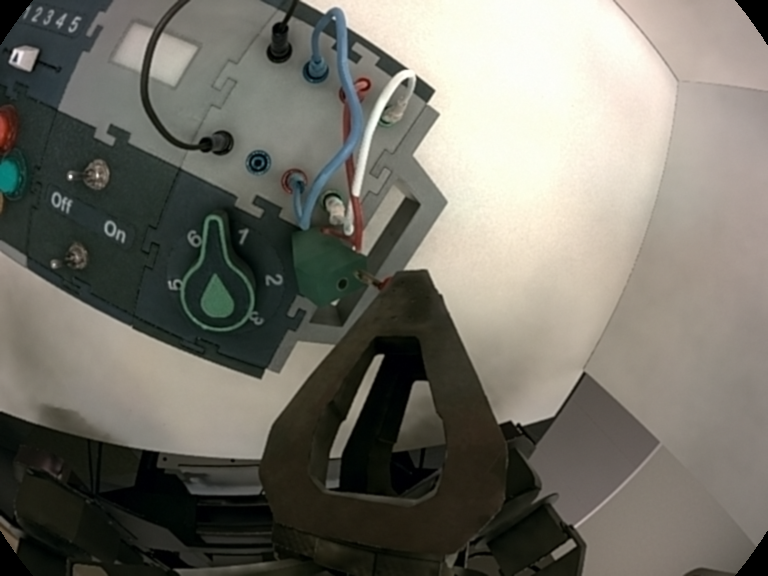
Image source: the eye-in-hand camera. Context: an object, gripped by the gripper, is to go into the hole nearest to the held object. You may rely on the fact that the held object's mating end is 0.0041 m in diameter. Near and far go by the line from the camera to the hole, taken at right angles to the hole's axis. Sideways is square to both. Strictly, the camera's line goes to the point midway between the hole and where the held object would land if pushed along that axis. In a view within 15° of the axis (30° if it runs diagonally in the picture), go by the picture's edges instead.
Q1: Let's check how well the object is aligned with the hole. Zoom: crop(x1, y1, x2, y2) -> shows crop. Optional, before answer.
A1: crop(290, 220, 390, 320)
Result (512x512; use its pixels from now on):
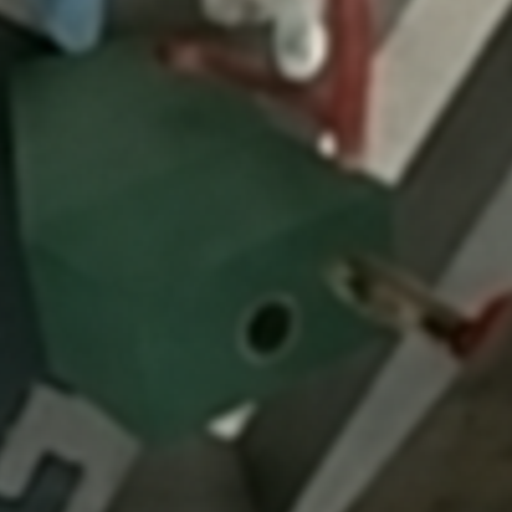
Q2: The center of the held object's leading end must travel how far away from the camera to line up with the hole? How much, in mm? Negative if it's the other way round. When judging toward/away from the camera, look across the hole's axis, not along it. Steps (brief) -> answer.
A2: Leading end at (332, 264), hole at (269, 328)
Gap along the axis ≈ 2.2 mm
Pushed straight in, it lands at (315, 254)
Its miss has a component of 2.5 px farther from the camera
Scale that way ≈ 8.97 px/mm
Offset = 2.5 / 8.97 = 0.3 mm
Final answer: -0.3
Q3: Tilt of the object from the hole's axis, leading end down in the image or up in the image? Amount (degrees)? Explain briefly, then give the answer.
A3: Leading end at (332, 264)
10 mm back along its center line: (418, 314)
If it were straight, that would be at (415, 310)
The difference has a component of 2.2 px down in the image
At about 13.37 px/mm, that's 2.2 / 13.37 = 0.2 mm
Its back end leans asin(0.2 / 10) = 1° that way, so its leading end points up in the image
Final answer: 1 degree up
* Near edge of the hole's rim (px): (249, 317)
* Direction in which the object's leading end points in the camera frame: [-0.70, -0.41, 0.58]
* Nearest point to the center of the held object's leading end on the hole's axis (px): (286, 338)
